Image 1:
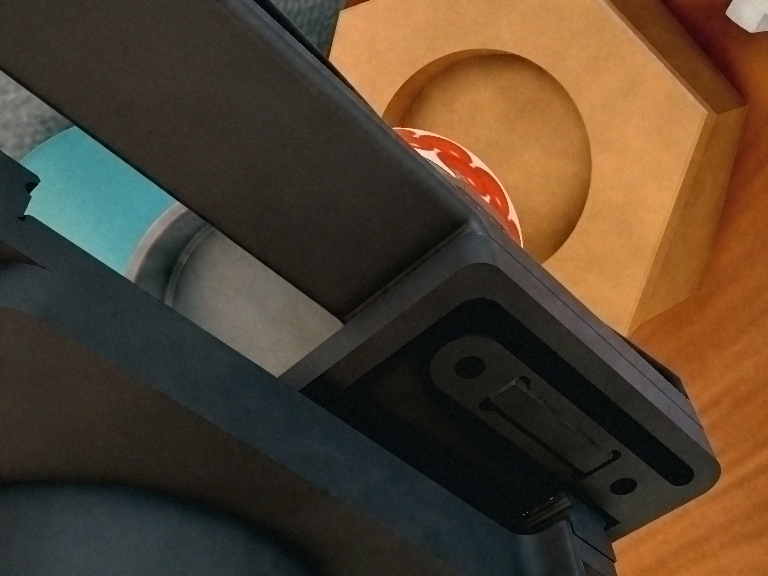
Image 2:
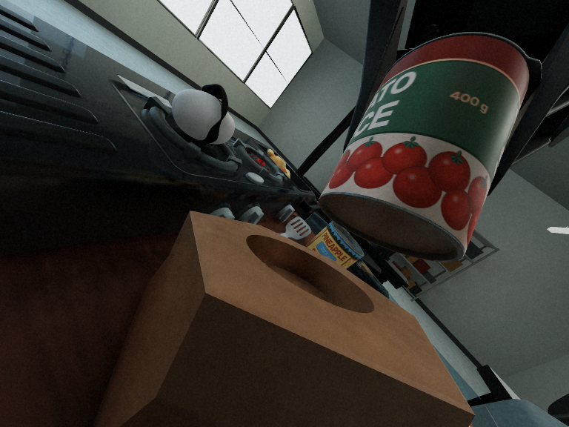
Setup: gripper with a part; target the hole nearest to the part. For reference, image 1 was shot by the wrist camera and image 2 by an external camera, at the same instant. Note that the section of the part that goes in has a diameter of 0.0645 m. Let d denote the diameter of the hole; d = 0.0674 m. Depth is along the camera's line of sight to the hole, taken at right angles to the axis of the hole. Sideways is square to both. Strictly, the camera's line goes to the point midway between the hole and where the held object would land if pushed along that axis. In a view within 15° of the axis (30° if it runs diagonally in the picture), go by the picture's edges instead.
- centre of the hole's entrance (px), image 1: (474, 168)
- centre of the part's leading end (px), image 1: (401, 250)
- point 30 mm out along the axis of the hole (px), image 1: (434, 171)
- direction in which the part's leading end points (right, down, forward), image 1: [0.29, -0.27, 0.92]
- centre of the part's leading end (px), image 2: (376, 229)
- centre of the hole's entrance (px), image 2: (307, 265)
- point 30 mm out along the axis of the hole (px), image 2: (334, 212)
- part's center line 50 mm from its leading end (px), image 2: (415, 147)
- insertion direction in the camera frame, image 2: [-0.44, 0.90, 0.04]
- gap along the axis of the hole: 32 mm
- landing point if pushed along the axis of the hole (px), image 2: (347, 286)
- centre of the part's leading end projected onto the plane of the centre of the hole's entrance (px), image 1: (446, 238)
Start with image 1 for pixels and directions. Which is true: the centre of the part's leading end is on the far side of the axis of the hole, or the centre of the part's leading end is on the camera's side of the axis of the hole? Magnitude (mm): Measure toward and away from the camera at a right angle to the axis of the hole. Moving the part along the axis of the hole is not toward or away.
far side, 12 mm
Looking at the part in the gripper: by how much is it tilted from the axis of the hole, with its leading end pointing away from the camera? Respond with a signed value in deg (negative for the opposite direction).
+8
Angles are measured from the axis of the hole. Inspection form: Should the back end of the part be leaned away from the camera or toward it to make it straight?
The back end should be leaned 8° away from the camera.
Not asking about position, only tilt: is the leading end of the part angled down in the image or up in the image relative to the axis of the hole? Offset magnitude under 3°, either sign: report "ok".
up
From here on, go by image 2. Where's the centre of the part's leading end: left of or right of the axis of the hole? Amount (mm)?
right, 21 mm
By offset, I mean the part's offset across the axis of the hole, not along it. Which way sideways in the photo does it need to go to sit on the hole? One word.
left
